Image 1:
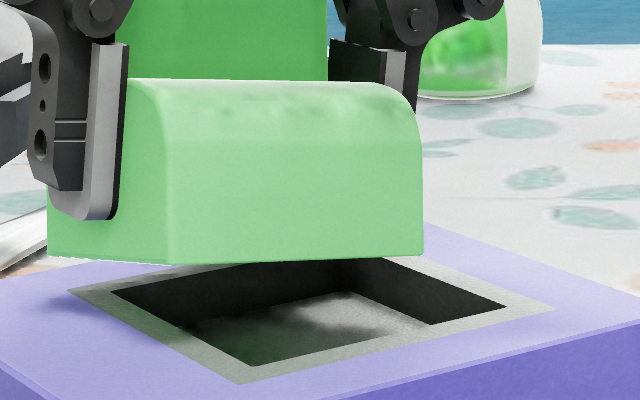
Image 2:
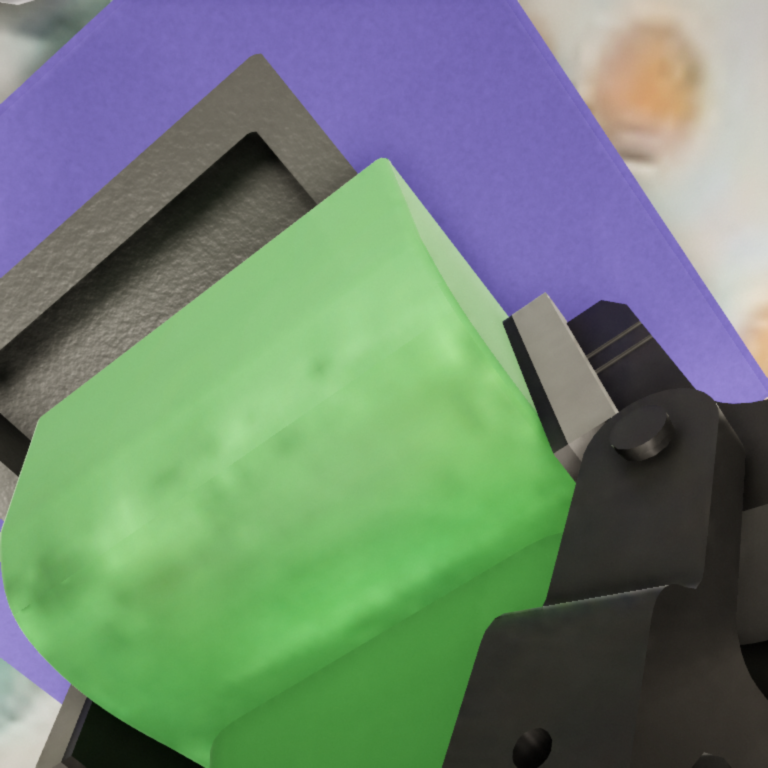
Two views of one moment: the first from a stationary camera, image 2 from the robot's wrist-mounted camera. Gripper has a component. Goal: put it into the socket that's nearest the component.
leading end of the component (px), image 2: (339, 433)
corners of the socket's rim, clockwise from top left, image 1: (108, 291), (346, 243), (508, 306), (252, 367)
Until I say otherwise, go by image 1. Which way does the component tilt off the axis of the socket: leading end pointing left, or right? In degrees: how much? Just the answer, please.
left, 1°
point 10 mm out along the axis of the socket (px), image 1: (302, 255)
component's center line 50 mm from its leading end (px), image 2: (382, 725)
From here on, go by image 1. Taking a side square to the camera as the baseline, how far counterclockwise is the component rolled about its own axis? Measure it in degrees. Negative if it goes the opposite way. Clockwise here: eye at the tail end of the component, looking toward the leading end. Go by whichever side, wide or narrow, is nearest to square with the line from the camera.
29
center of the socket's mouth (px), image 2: (237, 420)
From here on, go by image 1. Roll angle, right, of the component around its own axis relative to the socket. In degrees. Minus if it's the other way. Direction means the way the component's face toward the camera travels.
-1
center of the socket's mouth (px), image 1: (304, 299)
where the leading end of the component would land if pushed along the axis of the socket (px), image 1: (232, 300)
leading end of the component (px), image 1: (231, 255)
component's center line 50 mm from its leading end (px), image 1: (228, 28)
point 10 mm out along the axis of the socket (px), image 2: (235, 446)
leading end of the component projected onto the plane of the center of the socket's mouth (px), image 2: (334, 407)
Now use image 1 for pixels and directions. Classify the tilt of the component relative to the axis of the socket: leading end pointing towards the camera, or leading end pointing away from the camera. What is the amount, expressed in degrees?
towards, 14°
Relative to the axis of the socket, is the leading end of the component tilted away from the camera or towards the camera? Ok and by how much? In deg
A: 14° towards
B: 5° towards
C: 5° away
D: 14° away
A
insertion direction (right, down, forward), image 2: [-0.12, -0.35, 0.93]
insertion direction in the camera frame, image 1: [0.03, 0.97, 0.25]
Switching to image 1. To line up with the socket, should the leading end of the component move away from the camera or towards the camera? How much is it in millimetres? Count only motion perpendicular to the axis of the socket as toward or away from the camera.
towards, 0.9 mm
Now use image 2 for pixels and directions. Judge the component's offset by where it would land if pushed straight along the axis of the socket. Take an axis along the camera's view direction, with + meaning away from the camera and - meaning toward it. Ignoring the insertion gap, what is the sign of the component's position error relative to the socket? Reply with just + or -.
-
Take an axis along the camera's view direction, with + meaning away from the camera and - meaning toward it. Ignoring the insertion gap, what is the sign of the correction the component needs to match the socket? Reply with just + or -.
+
